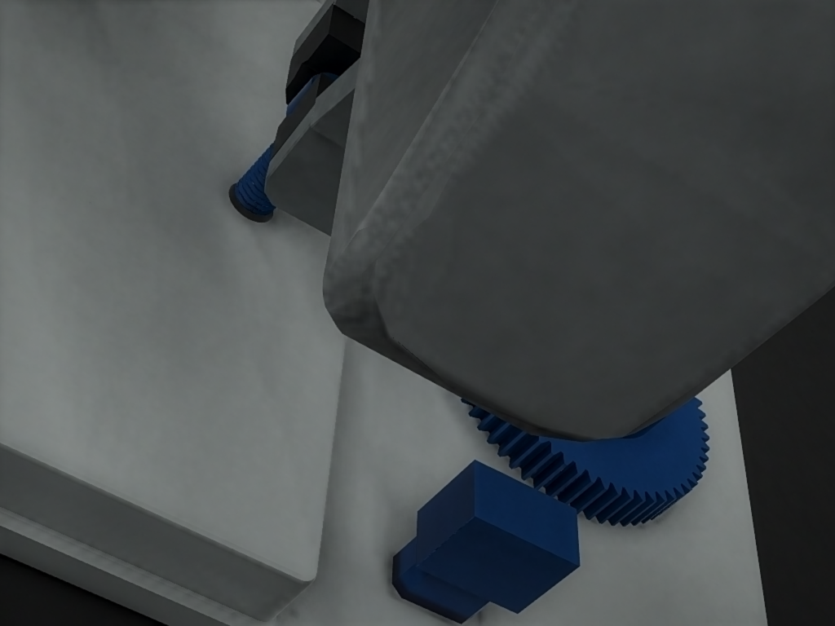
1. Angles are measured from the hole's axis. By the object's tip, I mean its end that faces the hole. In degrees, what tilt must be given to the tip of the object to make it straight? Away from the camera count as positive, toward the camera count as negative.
-2.4°

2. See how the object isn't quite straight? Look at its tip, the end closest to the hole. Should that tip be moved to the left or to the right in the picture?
Right

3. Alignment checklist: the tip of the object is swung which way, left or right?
left
